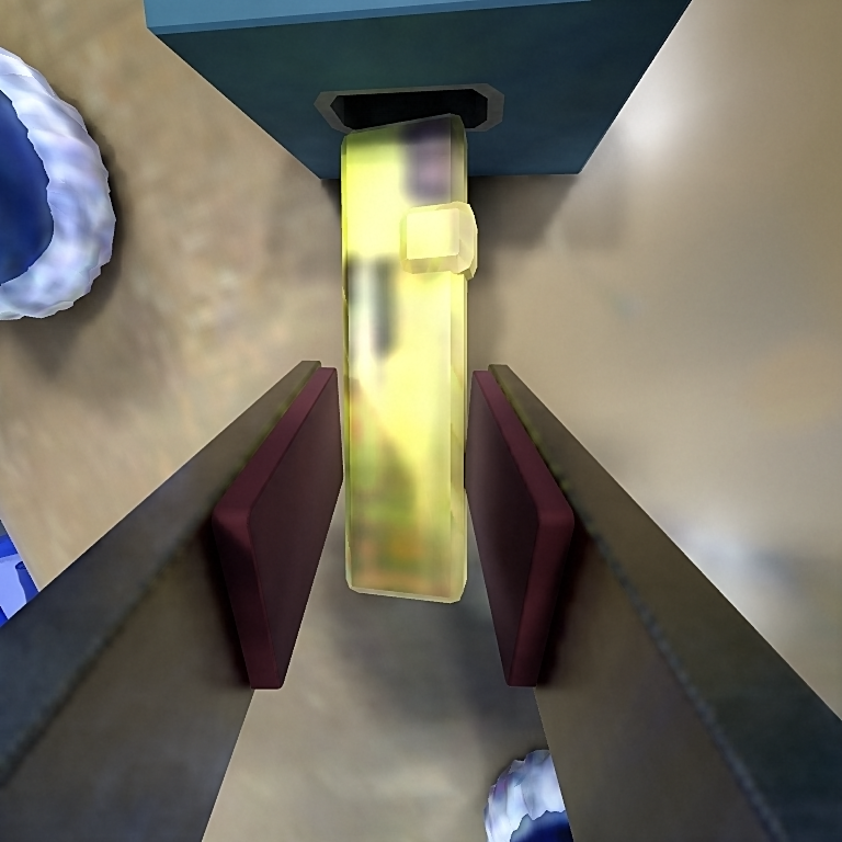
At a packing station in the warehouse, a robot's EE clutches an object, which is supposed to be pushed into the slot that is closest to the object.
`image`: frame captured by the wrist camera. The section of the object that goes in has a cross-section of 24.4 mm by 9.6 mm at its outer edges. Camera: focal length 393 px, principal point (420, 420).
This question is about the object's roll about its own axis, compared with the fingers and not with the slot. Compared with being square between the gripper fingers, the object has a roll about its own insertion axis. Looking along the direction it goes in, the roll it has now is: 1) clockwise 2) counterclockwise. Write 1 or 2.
2
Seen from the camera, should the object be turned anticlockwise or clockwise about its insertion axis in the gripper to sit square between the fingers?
Clockwise
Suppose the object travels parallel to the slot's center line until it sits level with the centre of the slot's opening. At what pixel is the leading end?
(404, 118)
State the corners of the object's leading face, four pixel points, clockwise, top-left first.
(339, 127), (460, 105), (466, 135), (356, 153)
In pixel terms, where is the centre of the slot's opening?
(410, 113)
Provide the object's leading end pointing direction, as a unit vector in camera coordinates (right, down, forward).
[0.00, -1.00, -0.04]
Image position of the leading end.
(403, 131)
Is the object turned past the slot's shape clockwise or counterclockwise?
counterclockwise
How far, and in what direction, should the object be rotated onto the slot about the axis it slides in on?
4.9 degrees clockwise
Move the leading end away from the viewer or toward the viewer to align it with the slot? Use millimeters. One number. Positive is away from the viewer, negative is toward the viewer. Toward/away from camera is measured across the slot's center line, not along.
-2.4
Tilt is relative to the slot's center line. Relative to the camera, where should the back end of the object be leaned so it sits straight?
Away from the camera
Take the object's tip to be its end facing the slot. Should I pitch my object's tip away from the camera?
No.
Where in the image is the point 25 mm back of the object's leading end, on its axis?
(404, 260)
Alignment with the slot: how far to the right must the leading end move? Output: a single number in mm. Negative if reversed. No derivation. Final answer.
1.2
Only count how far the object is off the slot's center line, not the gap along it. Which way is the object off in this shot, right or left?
It's off to the left.
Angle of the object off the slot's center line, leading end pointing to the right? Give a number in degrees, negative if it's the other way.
-1.4
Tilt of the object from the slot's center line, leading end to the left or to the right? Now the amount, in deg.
1.4° left
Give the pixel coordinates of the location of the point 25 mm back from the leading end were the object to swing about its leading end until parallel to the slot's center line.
(401, 267)
